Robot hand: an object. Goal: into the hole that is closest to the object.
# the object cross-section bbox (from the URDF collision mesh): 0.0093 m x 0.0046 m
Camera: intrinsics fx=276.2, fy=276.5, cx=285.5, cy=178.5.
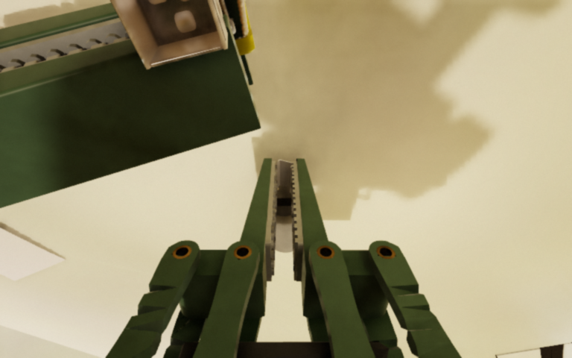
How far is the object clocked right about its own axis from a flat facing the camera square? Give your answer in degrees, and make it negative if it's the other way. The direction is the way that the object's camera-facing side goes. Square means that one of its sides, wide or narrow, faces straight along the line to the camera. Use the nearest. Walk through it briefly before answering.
Across its leading end, its midline runs from (277, 186) to (291, 190)
Square to the camera, that would run from (277, 188) to (292, 188)
So it's rolled about 23° left
So: -23
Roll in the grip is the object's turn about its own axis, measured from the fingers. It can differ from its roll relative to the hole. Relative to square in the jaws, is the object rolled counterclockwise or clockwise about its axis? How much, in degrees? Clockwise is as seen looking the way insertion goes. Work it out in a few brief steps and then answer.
Across its leading end, its midline runs from (277, 186) to (291, 190)
Square in the fingers, that would run from (277, 188) to (292, 188)
So it's rolled about 23° clockwise
So: Clockwise, 23°
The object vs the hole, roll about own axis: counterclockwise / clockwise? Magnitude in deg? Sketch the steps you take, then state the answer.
Across its leading end, its midline runs from (277, 186) to (291, 190)
Matched to the hole, that would run from (277, 188) to (292, 188)
So it's rolled about 23° clockwise
So: Clockwise, 23°
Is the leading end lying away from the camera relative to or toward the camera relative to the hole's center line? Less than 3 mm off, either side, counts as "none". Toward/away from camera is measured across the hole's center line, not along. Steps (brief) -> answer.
Leading end at (284, 188), hole at (284, 202)
Gap along the axis ≈ 3.3 mm
Pushed straight in, it lands at (284, 192)
Its miss has a component of 9.3 px away from the camera
Scale that way ≈ 1.13 px/mm
Offset = 9.3 / 1.13 = 8.2 mm
So: Away
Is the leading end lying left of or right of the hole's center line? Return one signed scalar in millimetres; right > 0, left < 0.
0.7
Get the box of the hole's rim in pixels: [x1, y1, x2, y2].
[274, 197, 293, 206]
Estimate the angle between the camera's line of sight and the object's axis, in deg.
49°
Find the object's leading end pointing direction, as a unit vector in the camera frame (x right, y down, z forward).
[-0.01, 0.77, 0.63]
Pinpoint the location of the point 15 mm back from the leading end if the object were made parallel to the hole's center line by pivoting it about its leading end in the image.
(283, 169)
